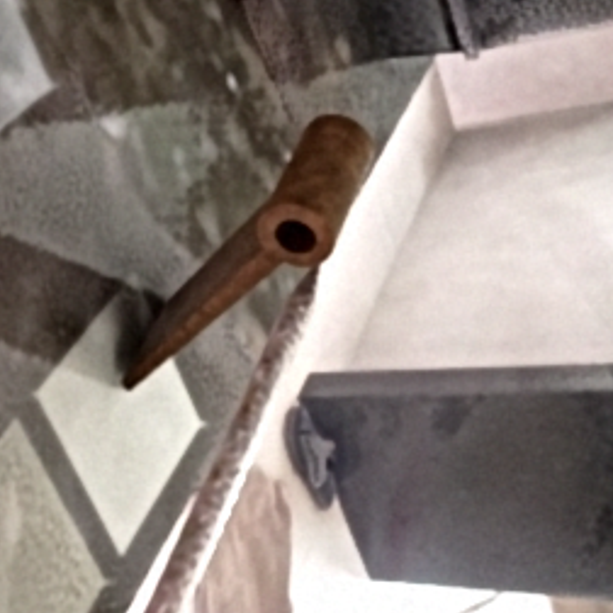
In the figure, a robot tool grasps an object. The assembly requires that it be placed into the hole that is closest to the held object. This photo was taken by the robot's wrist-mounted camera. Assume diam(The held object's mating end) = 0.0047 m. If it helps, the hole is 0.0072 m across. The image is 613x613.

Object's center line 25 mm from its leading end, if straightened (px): (269, 377)
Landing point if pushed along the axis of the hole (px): (325, 248)
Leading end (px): (317, 265)
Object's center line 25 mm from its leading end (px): (265, 384)
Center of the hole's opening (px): (295, 237)
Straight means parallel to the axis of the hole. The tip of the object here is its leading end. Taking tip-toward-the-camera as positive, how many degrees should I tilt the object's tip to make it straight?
-4 degrees
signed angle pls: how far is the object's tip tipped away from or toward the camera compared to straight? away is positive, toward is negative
-4°
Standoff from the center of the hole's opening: 4.5 mm
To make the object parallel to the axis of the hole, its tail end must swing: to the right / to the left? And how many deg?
0°
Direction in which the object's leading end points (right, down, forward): [0.36, -0.68, 0.64]
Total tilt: 4°
